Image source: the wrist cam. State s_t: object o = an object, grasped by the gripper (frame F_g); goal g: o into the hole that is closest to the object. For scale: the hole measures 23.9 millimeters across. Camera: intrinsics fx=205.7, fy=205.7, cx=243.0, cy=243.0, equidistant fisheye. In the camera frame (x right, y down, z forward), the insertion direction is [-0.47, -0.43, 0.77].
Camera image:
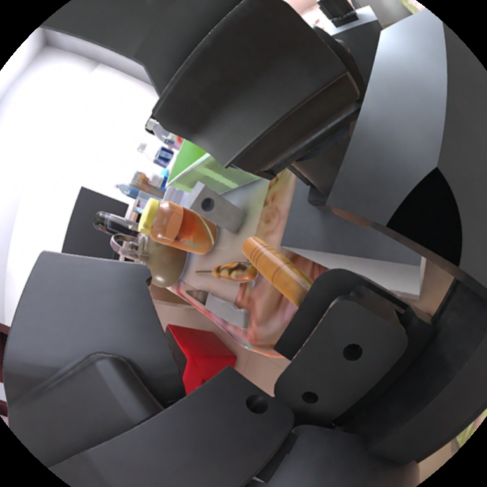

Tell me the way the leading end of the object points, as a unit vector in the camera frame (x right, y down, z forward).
[-0.45, -0.42, 0.79]

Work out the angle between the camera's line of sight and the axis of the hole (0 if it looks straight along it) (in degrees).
25°

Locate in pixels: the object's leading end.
(251, 246)

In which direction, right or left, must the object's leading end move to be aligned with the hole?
Right

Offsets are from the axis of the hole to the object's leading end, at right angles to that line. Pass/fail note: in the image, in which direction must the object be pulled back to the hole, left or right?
Right

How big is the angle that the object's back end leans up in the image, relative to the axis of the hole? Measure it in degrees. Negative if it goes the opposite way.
1

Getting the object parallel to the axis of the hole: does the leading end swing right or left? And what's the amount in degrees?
Left, 1°

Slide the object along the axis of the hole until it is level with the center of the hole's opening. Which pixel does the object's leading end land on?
(200, 201)

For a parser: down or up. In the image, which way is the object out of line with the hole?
up

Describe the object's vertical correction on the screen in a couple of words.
Move it down

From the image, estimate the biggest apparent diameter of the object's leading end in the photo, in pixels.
22 px

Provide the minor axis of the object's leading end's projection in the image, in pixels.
17 px

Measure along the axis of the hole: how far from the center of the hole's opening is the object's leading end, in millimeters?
Hard to tell at this size: about 141 to 176 mm. A closer look would settle it.

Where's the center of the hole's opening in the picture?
(208, 204)
